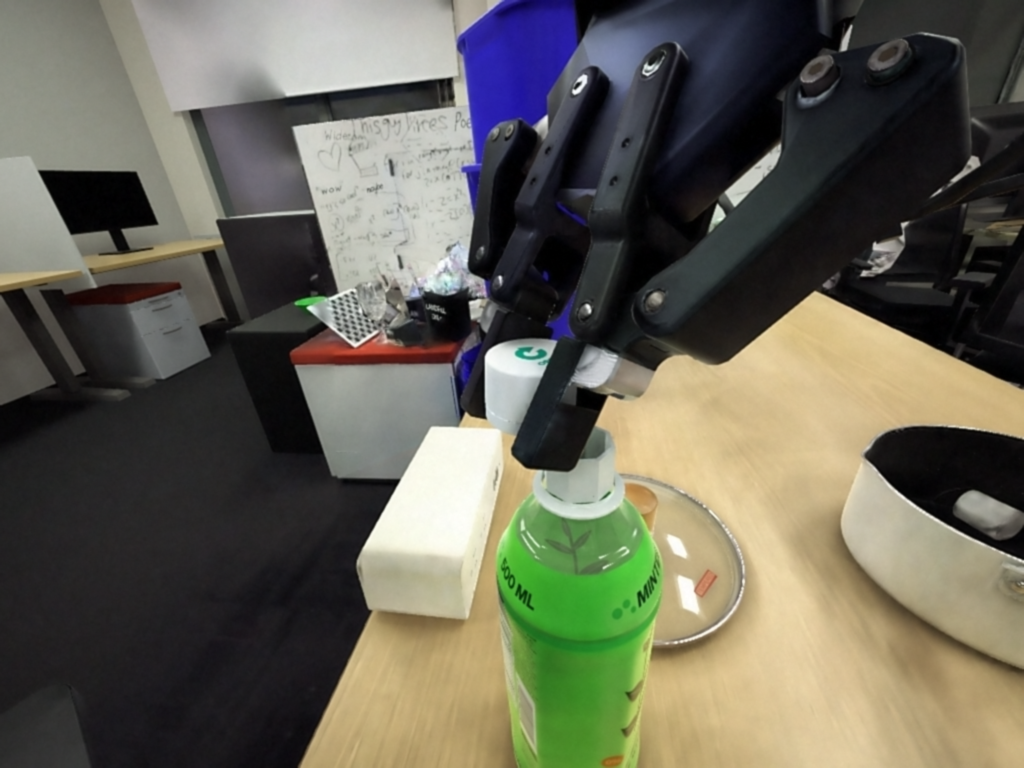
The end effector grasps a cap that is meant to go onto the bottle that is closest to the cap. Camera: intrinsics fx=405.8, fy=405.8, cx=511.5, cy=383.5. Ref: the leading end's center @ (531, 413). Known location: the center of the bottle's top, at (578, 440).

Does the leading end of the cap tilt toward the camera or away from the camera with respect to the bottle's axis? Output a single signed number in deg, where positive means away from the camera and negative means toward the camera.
0

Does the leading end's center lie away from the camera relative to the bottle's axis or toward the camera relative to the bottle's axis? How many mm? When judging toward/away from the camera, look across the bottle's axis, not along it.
toward, 1.9 mm

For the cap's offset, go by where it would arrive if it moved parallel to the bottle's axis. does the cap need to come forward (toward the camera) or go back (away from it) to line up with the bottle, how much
back, 1.9 mm

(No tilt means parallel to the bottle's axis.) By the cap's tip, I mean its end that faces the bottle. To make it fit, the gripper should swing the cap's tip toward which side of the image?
Right

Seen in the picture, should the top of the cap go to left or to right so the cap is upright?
left

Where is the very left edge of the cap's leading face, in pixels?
(486, 411)

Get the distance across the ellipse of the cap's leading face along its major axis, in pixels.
92 px

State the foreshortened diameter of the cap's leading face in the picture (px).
47 px

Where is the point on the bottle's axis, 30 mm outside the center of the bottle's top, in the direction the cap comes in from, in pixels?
(579, 359)

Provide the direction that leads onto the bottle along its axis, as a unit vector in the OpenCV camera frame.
[0.06, 0.89, 0.45]

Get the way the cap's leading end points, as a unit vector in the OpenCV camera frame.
[0.00, 0.90, 0.45]

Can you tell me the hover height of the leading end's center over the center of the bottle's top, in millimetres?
12.1 mm

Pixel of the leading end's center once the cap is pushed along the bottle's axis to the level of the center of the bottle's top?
(533, 443)

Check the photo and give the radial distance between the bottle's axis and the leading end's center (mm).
15.4 mm
